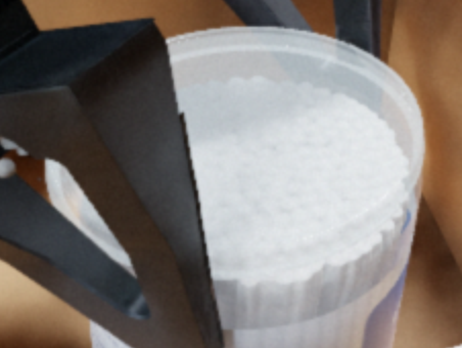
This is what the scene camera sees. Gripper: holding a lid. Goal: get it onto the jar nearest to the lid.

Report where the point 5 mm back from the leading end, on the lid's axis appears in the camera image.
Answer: (245, 128)
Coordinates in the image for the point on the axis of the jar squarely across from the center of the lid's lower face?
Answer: (260, 149)
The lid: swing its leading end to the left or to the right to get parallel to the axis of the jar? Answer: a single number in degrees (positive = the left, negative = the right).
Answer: +4
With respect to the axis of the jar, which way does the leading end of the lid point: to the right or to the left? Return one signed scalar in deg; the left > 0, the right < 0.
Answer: -4
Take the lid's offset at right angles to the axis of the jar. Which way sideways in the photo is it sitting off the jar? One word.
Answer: left
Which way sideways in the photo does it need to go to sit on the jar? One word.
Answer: right
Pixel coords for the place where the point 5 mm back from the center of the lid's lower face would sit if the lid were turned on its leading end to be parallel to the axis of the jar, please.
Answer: (247, 128)
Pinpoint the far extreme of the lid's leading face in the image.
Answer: (252, 44)
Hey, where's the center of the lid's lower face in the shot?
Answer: (246, 145)
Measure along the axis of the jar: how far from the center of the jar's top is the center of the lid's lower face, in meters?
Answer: 0.006 m
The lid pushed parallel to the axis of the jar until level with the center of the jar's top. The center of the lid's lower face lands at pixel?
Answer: (245, 163)
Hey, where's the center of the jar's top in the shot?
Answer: (259, 167)
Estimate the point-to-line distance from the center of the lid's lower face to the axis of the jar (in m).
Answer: 0.003 m
